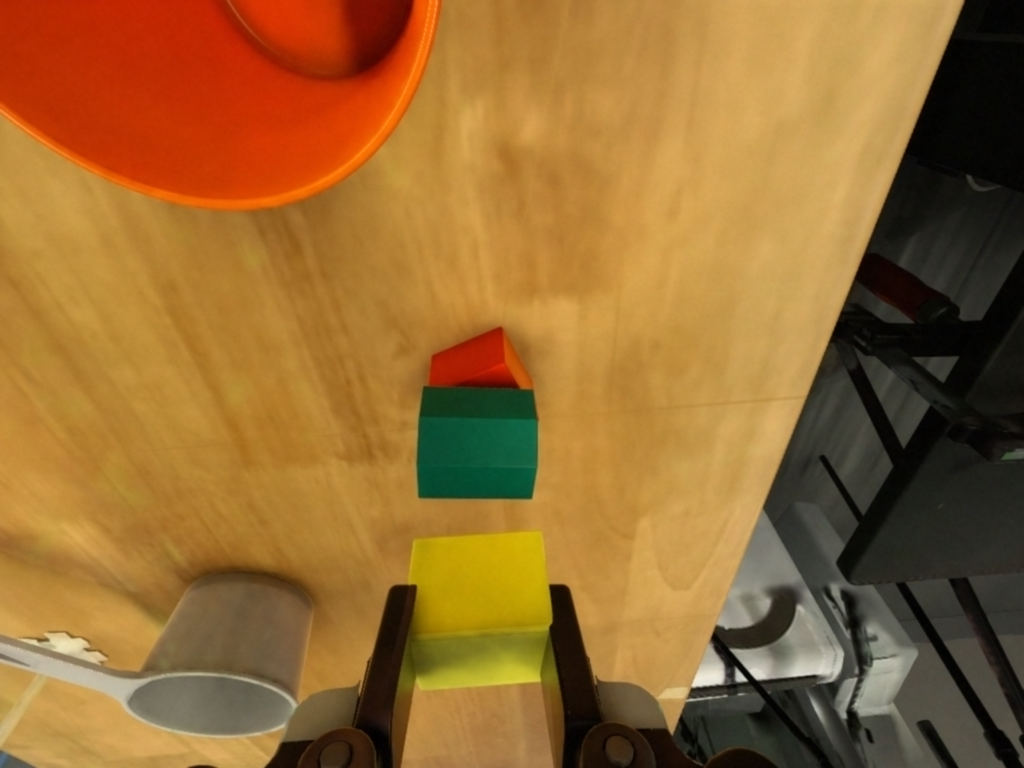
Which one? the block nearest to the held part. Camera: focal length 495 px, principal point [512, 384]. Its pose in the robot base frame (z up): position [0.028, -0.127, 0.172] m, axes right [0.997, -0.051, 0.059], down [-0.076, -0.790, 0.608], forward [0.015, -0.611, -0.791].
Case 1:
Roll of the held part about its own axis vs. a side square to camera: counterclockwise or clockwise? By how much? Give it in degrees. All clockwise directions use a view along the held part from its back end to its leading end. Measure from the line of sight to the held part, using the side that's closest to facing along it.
4.3 degrees counterclockwise
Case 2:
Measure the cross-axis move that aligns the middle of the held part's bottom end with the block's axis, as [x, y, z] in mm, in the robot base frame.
[-1.1, 4.5, 0.0]
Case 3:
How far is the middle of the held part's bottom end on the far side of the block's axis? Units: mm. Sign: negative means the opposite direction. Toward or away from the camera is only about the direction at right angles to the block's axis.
+4.4
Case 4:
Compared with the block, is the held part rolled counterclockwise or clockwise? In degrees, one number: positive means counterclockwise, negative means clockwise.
+7.6
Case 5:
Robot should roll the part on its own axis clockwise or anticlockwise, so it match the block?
clockwise
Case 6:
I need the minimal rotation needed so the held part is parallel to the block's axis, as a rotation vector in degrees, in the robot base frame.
[0, 0, 0]
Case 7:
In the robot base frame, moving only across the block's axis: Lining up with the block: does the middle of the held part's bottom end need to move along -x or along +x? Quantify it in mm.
1.1 mm -x
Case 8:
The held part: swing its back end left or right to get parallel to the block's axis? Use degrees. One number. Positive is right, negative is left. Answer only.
+0.3
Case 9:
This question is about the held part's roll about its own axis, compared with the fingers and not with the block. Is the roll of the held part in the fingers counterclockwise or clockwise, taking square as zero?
Counterclockwise
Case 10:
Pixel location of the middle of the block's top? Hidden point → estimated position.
[476, 483]
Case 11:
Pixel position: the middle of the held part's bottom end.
[482, 561]
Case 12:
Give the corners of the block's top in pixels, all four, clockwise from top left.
[415, 463], [538, 466], [532, 501], [416, 499]
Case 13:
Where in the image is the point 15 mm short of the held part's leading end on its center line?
[482, 612]
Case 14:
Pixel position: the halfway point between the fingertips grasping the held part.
[479, 614]
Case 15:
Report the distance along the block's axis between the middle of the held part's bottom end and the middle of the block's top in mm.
25.2 mm
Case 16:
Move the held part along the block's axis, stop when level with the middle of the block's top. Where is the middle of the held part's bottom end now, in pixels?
[481, 492]
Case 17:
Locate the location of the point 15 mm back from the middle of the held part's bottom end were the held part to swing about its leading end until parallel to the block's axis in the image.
[482, 612]
